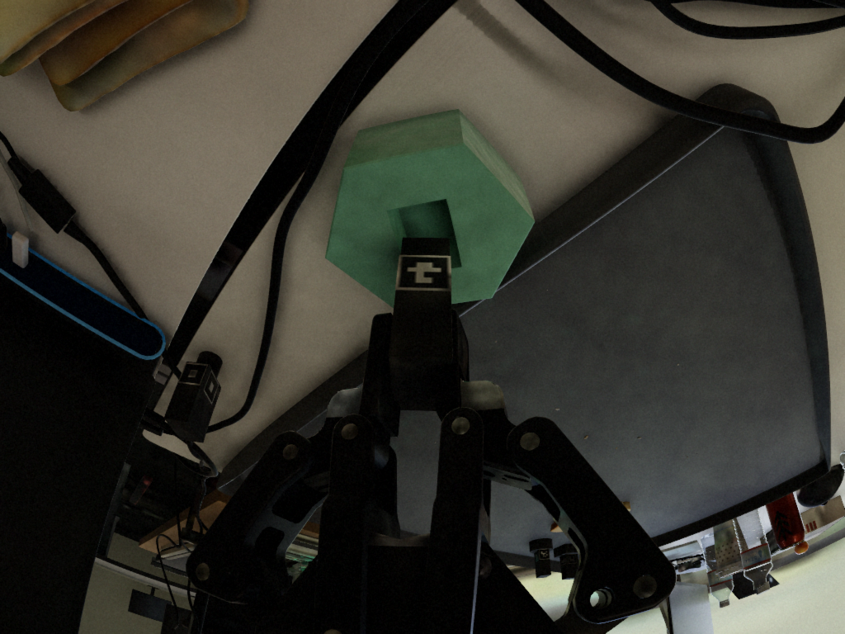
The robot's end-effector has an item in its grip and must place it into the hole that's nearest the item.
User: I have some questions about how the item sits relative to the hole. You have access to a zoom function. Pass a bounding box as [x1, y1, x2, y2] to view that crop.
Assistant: [290, 150, 640, 500]
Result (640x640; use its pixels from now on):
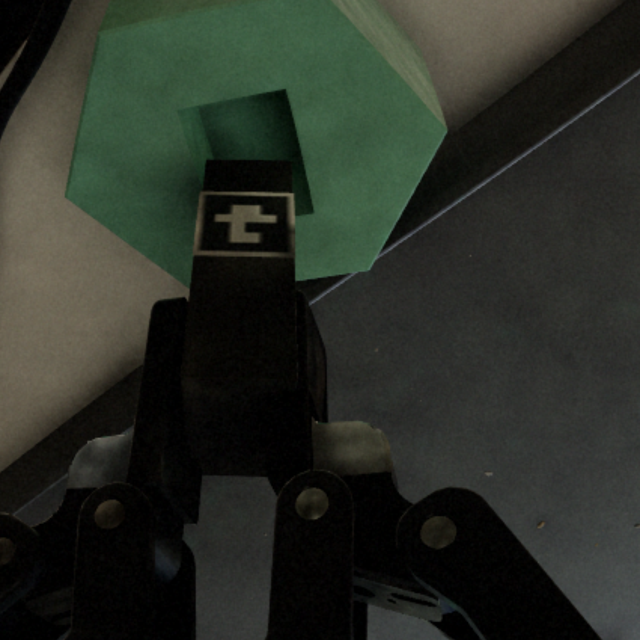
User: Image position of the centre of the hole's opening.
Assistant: (248, 163)
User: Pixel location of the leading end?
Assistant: (248, 193)
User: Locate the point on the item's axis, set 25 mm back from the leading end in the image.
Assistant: (245, 266)
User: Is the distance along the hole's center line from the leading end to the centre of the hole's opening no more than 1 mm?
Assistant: Yes
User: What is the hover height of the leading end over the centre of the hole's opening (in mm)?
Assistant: 0.5
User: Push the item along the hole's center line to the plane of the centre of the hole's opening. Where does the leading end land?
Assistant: (248, 192)
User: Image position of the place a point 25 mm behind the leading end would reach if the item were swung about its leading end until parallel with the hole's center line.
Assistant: (246, 267)
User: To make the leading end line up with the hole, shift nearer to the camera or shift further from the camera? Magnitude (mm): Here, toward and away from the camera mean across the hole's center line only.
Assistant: 8.3 mm nearer
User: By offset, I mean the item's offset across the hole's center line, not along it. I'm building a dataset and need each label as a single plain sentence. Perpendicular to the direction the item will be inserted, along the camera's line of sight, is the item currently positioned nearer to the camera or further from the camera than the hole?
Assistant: It is positioned further from the camera.
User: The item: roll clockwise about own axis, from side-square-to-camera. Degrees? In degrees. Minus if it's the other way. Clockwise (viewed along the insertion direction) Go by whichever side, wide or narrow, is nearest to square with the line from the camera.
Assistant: -1
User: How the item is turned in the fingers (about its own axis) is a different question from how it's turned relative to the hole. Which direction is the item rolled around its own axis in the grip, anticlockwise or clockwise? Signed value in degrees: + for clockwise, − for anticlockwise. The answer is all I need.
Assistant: 14
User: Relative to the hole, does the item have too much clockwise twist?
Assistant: Yes.
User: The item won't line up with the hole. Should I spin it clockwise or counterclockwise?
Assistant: Spin it 14° counterclockwise.
